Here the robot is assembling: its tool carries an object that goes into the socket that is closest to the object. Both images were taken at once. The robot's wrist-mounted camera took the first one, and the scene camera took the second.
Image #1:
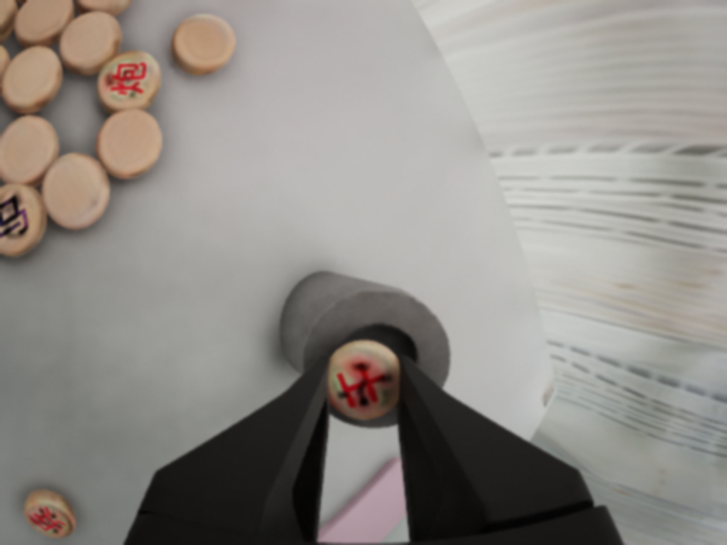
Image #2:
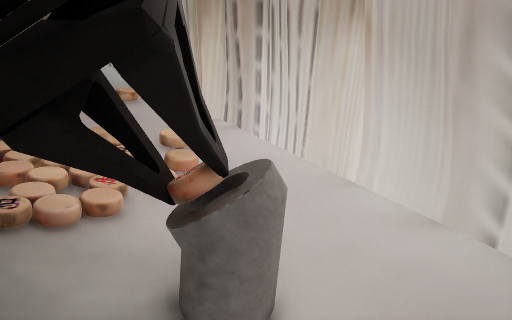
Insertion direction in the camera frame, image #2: [0.49, 0.84, 0.22]
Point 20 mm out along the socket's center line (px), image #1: (382, 388)
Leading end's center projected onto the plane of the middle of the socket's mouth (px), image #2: (207, 198)
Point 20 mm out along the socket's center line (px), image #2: (195, 152)

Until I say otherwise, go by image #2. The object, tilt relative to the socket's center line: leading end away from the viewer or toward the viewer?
Toward
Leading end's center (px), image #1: (363, 375)
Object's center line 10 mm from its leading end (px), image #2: (191, 171)
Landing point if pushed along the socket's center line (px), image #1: (363, 371)
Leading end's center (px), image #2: (203, 190)
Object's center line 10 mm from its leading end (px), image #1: (363, 384)
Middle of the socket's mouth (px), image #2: (218, 191)

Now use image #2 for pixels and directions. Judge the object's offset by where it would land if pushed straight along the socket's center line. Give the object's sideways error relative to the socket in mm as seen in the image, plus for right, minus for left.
-6 mm
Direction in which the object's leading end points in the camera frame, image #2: [0.50, 0.86, 0.12]
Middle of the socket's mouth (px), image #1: (377, 364)

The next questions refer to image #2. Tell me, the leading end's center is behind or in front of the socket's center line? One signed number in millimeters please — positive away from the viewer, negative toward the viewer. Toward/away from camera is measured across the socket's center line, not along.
-1

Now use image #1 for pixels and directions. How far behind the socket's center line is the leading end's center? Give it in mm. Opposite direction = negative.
2
